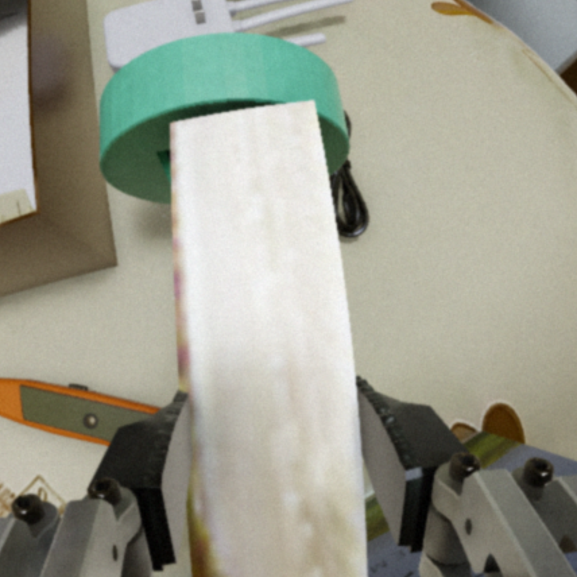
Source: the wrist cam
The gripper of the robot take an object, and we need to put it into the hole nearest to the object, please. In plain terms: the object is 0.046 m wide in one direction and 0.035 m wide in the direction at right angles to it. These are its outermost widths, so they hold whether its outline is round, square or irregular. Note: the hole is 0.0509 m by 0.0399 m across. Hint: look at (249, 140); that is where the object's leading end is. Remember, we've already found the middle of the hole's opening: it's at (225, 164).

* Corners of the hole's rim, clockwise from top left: (155, 151), (290, 138), (284, 178), (172, 188)
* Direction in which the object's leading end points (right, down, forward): [-0.07, -0.99, 0.10]
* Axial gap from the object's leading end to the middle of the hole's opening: 6.5 mm
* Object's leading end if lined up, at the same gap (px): (226, 178)
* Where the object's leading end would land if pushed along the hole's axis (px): (247, 124)
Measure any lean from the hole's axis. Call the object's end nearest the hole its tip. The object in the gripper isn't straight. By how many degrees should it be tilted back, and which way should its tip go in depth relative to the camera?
9°, tip toward the camera
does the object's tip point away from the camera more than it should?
yes
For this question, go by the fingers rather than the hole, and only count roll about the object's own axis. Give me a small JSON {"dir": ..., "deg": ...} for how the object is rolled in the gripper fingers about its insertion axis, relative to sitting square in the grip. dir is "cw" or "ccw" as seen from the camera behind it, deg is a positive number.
{"dir": "ccw", "deg": 8}
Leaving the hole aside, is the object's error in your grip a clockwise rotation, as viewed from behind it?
No
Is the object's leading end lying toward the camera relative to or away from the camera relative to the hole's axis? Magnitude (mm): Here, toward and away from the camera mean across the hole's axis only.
Toward, 33.3 mm
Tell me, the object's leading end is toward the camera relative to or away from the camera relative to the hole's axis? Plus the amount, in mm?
Toward, 33.3 mm
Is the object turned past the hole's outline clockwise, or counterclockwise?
counterclockwise
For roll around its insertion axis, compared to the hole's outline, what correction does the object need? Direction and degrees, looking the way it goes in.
Clockwise 8°
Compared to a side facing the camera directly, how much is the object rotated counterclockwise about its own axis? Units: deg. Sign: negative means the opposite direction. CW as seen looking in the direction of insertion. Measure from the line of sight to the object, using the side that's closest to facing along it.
6
